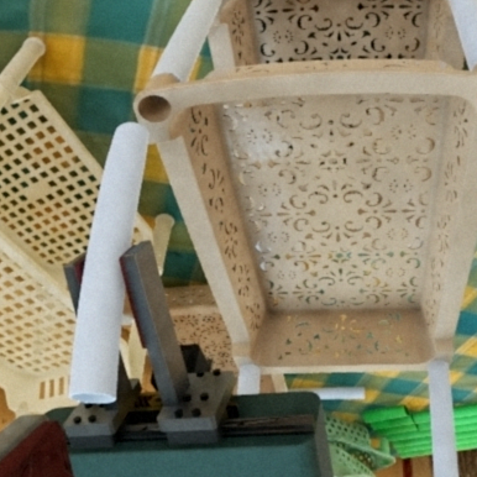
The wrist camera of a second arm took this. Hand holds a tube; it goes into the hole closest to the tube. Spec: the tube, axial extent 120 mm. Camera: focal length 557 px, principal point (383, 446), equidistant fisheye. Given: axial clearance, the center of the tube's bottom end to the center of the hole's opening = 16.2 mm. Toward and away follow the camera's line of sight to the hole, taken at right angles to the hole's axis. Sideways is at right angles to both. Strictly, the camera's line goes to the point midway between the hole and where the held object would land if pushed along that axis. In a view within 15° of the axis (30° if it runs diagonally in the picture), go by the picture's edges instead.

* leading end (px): (132, 132)
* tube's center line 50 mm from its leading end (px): (112, 228)
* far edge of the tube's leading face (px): (128, 142)
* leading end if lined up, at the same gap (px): (146, 129)
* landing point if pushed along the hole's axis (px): (141, 112)

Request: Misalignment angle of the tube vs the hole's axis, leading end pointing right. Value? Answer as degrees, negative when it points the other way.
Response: -8

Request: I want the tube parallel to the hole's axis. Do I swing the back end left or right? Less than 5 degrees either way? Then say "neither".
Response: left

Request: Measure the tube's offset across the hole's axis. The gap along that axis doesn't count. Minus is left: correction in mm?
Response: 5.2 mm

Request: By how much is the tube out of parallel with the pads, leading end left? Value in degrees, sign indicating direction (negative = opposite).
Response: 0

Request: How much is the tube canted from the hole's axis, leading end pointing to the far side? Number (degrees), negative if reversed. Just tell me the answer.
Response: -12

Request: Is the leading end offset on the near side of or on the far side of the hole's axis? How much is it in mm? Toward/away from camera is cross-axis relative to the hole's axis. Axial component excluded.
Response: far side, 4.3 mm
